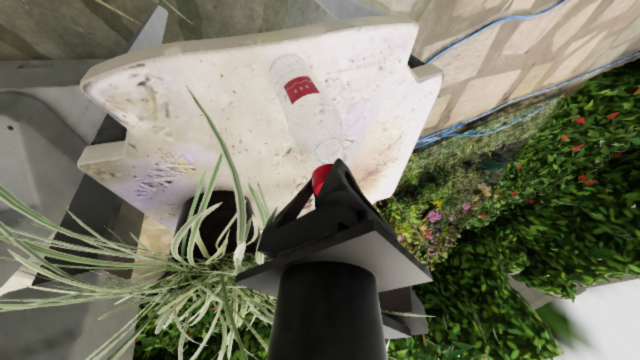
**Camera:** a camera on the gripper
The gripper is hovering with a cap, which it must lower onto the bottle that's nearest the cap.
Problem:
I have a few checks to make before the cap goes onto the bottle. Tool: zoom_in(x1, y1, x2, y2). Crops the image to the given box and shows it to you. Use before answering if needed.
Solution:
zoom_in(270, 120, 370, 220)
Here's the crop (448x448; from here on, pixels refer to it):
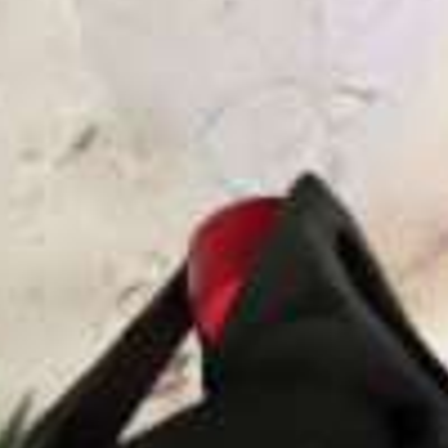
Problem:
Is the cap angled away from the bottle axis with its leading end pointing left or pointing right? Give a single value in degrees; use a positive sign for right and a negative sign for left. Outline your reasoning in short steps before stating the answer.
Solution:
Leading end at (260, 246)
10 mm back along its center line: (267, 283)
If it were straight, that would be at (277, 281)
The difference has a component of 10.3 px left
At about 4.83 px/mm, that's 10.3 / 4.83 = 2.1 mm
Its back end leans asin(2.1 / 10) = 12° that way, so its leading end points right
So: 12
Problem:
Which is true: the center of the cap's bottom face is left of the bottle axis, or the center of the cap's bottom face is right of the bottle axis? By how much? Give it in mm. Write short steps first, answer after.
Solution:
Leading end at (260, 246), bottle at (290, 185)
Gap along the axis ≈ 10.0 mm
Pushed straight on, it lands at (244, 212)
Its miss has a component of 54.1 px left
Scale that way ≈ 4.58 px/mm
Offset = 54.1 / 4.58 = 11.8 mm
So: Left, 11.8 mm
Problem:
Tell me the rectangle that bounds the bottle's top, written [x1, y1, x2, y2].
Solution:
[236, 141, 343, 225]
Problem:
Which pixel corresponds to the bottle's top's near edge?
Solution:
(274, 150)
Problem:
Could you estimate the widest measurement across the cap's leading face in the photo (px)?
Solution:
149 px
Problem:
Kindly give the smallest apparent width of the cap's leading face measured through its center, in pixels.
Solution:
91 px
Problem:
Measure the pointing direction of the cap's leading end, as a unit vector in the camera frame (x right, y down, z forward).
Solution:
[-0.11, -0.80, 0.60]
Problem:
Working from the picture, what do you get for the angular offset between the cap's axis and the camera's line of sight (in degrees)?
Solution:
52 degrees
